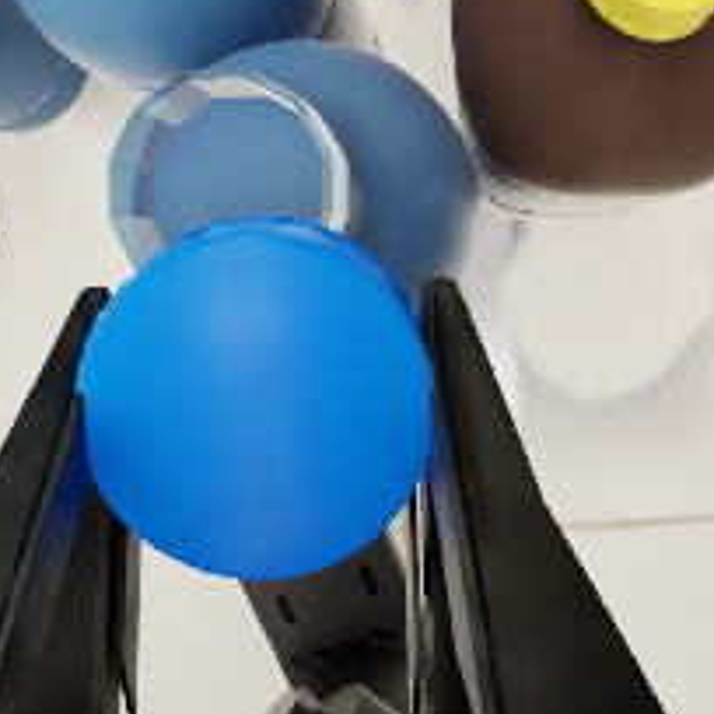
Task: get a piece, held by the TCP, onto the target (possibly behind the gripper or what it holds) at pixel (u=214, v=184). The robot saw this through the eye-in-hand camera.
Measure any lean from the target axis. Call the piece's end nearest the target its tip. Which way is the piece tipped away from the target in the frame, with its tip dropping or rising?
rising

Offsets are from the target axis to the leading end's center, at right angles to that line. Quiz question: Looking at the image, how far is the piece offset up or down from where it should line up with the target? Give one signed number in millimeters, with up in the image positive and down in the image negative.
-27.8 mm

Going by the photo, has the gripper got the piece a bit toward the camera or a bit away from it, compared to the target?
A bit toward the camera, 8.5 mm.

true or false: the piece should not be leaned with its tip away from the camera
true

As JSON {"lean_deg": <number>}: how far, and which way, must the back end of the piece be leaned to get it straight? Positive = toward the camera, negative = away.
{"lean_deg": -10}
